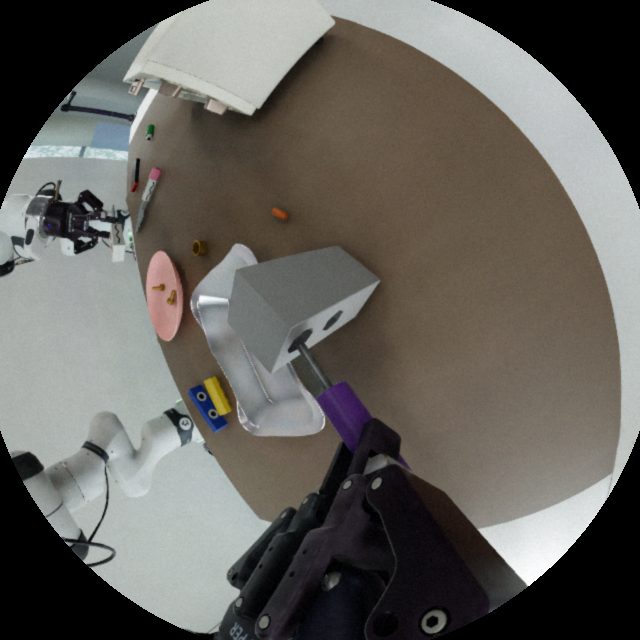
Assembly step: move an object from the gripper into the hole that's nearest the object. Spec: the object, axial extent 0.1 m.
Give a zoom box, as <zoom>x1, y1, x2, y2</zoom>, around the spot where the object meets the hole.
<zoom>250, 290, 400, 440</zoom>
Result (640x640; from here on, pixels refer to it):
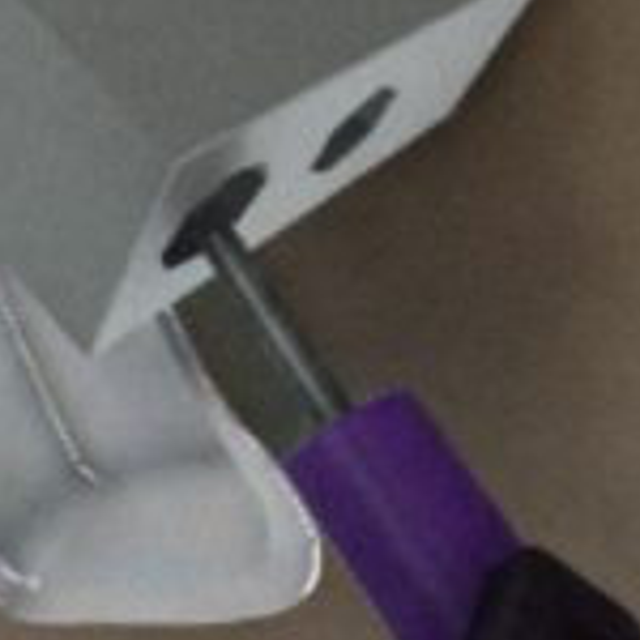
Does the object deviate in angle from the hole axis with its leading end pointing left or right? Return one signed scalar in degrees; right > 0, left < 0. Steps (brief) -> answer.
Leading end at (215, 235)
50 mm back along its center line: (405, 517)
If it were straight, that would be at (456, 476)
The difference has a component of 62.2 px left
At about 7.32 px/mm, that's 62.2 / 7.32 = 8.5 mm
Its back end leans asin(8.5 / 50) = 10° that way, so its leading end points right
So: 10
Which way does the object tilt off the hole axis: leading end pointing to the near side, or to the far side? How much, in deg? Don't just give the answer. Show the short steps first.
If it were straight, the object would be seen about 76° from end-on
It's seen about 63° from end-on
Its back end leans 76 - 63 = 13° to the near side, so its leading end points to the far side
So: far side, 13°
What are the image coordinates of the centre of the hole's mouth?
(215, 217)
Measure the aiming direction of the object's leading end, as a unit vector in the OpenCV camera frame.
[-0.53, -0.70, 0.49]
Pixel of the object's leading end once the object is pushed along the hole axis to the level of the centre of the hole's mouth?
(196, 216)
